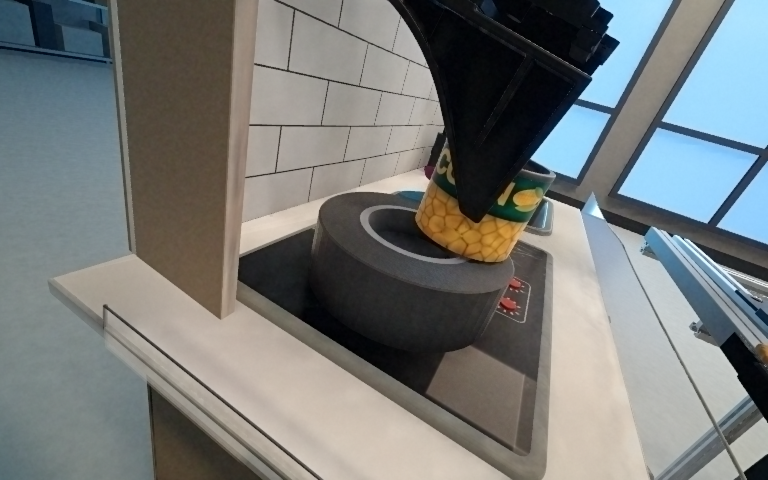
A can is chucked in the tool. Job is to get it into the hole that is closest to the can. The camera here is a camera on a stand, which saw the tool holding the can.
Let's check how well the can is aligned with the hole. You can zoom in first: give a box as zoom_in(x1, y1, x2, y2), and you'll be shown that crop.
zoom_in(320, 100, 590, 370)
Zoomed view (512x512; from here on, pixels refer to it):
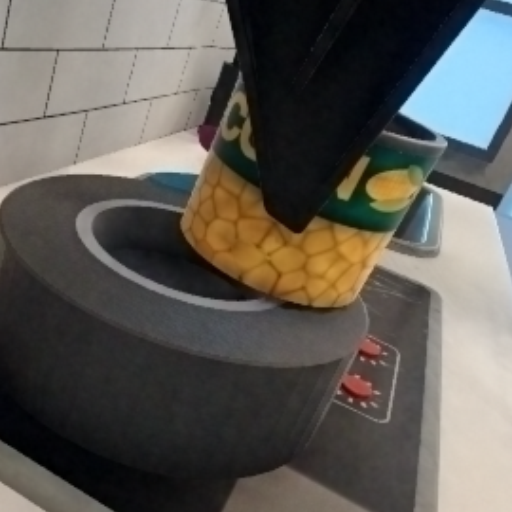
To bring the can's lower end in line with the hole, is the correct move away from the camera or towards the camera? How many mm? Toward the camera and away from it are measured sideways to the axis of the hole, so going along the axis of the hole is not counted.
towards, 13 mm
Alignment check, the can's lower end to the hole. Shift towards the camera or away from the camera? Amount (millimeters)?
towards, 13 mm
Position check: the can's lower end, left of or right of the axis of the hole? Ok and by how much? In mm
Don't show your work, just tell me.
right, 27 mm
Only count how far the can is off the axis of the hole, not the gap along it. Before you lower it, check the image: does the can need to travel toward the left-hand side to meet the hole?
Yes
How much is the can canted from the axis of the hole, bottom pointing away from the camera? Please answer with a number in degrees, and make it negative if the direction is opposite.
1
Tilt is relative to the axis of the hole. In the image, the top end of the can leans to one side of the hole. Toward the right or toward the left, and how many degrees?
Toward the right, 3°
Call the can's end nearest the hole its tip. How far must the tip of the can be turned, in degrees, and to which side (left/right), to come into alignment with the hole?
3 degrees, right
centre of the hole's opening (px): (185, 247)
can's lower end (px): (267, 253)
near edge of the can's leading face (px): (259, 291)
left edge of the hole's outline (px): (96, 214)
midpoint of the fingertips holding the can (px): (303, 197)
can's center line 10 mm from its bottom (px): (279, 228)
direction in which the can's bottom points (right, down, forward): [-0.30, 0.84, 0.46]
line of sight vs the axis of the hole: 68°
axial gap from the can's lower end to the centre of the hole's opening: 4 mm
